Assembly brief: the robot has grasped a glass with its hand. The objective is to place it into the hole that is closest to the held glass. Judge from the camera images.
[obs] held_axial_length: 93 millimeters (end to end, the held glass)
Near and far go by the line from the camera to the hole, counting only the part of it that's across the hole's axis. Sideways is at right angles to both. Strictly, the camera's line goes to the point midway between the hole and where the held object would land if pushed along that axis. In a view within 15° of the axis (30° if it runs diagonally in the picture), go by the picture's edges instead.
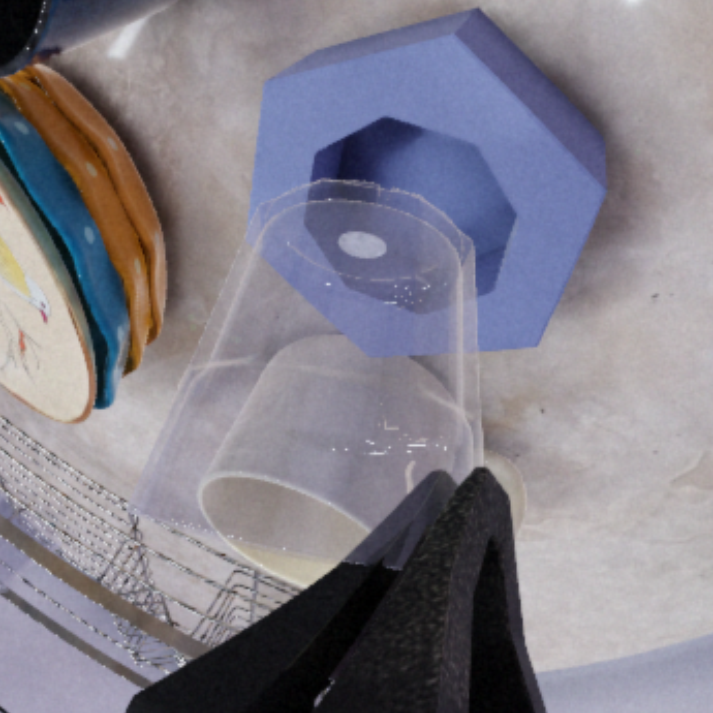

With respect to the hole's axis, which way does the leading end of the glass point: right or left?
left
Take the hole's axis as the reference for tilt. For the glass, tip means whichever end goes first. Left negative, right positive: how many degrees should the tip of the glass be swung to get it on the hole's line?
19°
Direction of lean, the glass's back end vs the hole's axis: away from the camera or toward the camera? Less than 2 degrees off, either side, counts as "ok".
away
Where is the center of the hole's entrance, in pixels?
(405, 223)
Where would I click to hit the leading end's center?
(363, 238)
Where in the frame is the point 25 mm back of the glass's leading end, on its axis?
(349, 313)
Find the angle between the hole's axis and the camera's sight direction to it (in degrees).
34 degrees
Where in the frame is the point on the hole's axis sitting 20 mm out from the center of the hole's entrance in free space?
(386, 258)
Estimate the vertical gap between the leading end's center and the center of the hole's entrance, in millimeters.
13.8 mm
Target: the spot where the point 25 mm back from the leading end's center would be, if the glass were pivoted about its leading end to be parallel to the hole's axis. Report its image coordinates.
(331, 285)
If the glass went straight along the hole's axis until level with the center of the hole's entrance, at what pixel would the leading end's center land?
(378, 216)
